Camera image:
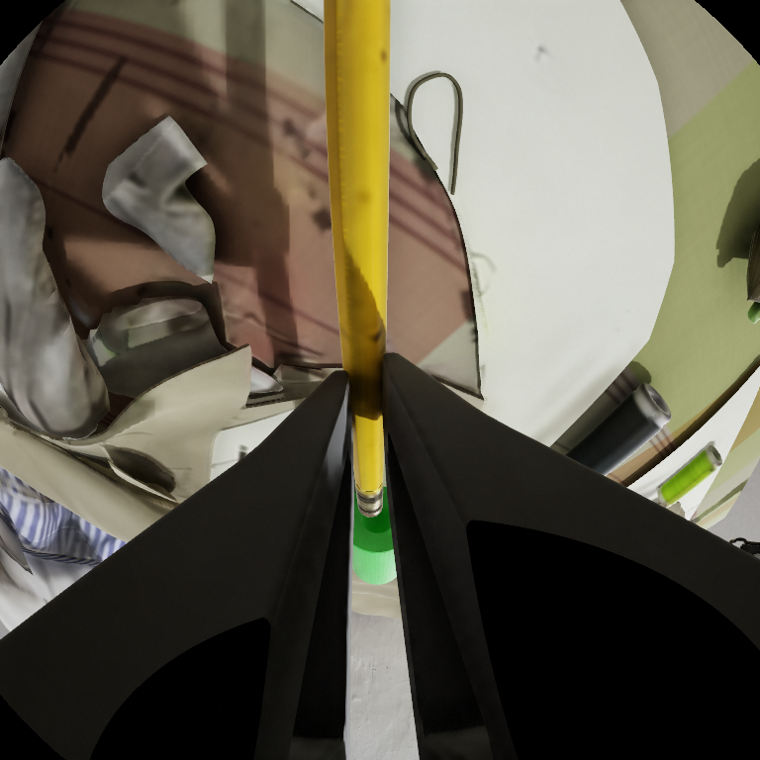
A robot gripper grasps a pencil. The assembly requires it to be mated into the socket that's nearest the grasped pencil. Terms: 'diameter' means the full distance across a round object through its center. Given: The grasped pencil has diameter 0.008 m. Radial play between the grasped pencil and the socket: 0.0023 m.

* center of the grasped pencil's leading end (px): (370, 507)
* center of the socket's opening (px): (377, 517)
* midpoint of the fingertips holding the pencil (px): (366, 389)
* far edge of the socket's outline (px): (377, 502)
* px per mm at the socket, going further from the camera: 2.4
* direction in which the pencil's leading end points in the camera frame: [0.00, 0.71, 0.70]
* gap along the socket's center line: 17 mm
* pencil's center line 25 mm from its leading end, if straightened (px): (369, 469)
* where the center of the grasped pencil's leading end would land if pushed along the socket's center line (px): (371, 525)
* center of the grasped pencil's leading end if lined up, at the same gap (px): (378, 498)
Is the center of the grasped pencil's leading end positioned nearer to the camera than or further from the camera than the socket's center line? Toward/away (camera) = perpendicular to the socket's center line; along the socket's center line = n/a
nearer
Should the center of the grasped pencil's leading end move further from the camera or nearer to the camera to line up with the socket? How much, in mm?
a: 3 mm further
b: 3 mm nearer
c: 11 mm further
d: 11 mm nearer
a
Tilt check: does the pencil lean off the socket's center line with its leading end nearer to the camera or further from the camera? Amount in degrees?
0 deg
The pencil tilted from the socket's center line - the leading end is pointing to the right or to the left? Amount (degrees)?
0 deg
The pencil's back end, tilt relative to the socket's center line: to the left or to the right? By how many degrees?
0 deg
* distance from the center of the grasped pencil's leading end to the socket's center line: 4 mm
